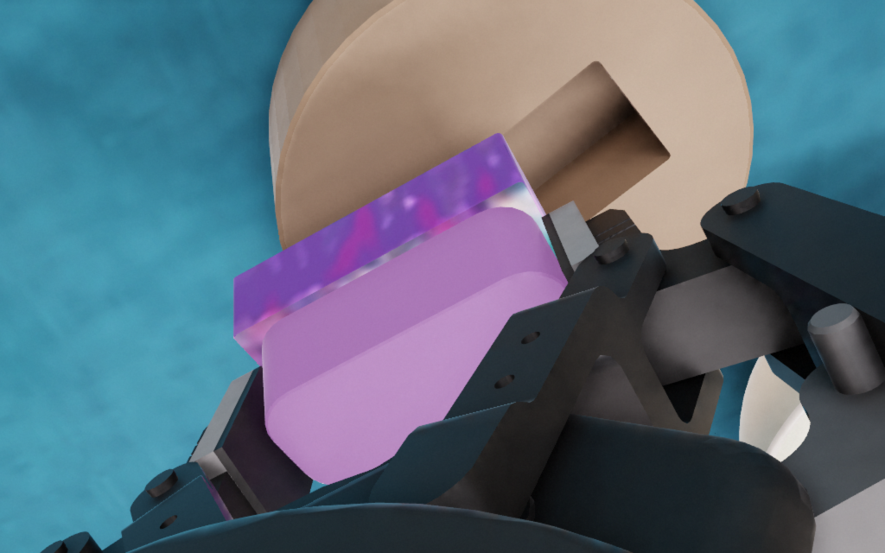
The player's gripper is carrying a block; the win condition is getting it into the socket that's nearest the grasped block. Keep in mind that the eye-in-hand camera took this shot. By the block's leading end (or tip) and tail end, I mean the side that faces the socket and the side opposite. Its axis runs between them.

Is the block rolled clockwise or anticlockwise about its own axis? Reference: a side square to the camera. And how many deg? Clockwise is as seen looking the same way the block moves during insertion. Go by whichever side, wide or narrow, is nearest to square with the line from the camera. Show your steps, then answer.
Across its leading end, its midline runs from (273,327) to (532,188)
Square to the camera, that would run from (254,296) to (543,224)
So it's rolled about 17° anticlockwise
Final answer: Anticlockwise, 17 degrees
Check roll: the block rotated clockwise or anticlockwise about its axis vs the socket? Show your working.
Across its leading end, its midline runs from (273,327) to (532,188)
Matched to the socket, that would run from (292,344) to (517,168)
So it's rolled about 12° clockwise
Final answer: Clockwise
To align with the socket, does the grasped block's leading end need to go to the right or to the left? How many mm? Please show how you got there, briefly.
Leading end at (400,259), socket at (522,198)
Gap along the axis ≈ 15.7 mm
Pushed straight in, it lands at (389,220)
Its miss has a component of 132.0 px to the left
Scale that way ≈ 4.49 px/mm
Offset = 132.0 / 4.49 = 29.4 mm
Final answer: Right, 29.4 mm
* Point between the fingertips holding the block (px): (425,337)
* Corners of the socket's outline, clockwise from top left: (371,241), (597,58), (672,156), (458,318)
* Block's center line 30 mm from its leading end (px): (423,353)
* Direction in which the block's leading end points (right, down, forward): [-0.18, -0.59, 0.79]
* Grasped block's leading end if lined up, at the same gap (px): (541,236)
